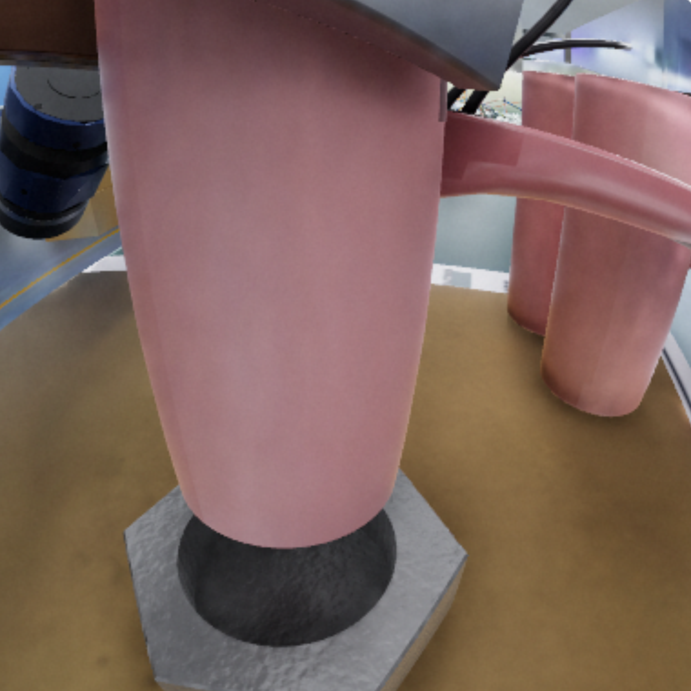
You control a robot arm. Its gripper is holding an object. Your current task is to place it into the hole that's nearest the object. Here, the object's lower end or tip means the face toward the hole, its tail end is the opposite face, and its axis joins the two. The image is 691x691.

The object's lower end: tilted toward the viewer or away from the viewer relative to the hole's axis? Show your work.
Lower end at (287, 467)
50 mm back along its center line: (275, 144)
If it were straight, that would be at (246, 149)
The difference has a component of 2.2 px away from the viewer
At about 1.08 px/mm, that's 2.2 / 1.08 = 2.0 mm
Its tail end leans asin(2.0 / 50) = 2° that way, so its lower end points toward the viewer
=> Toward

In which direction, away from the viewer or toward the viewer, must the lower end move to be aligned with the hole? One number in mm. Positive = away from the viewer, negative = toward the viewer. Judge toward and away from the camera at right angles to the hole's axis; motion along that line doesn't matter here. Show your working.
Lower end at (287, 467), hole at (285, 545)
Gap along the axis ≈ 10.4 mm
Pushed straight in, it lands at (292, 507)
Its miss has a component of 36.2 px away from the viewer
Scale that way ≈ 4.42 px/mm
Offset = 36.2 / 4.42 = 8.2 mm
=> -8.2

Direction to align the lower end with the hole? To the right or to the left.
Left

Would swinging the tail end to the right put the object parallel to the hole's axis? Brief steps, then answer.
Lower end at (287, 467)
50 mm back along its center line: (275, 144)
If it were straight, that would be at (246, 149)
The difference has a component of 30.9 px to the right
At about 8.71 px/mm, that's 30.9 / 8.71 = 3.5 mm
Its tail end leans asin(3.5 / 50) = 4° that way, so its lower end points to the left
=> No
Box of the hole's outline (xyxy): [177, 467, 396, 646]
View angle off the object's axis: 48 deg
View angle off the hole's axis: 36 deg
